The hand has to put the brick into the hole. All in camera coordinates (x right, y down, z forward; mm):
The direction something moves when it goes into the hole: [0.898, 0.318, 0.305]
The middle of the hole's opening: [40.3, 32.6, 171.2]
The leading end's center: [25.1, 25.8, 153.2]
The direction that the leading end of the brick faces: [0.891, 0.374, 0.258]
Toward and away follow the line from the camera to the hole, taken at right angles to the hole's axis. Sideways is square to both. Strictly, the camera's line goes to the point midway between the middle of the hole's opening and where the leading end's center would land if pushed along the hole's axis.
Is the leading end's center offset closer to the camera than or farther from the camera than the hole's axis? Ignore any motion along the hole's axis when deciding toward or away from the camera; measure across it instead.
closer
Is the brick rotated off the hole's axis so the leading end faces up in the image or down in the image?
down
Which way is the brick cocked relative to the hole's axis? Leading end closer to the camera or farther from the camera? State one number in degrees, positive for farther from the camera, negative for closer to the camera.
-2
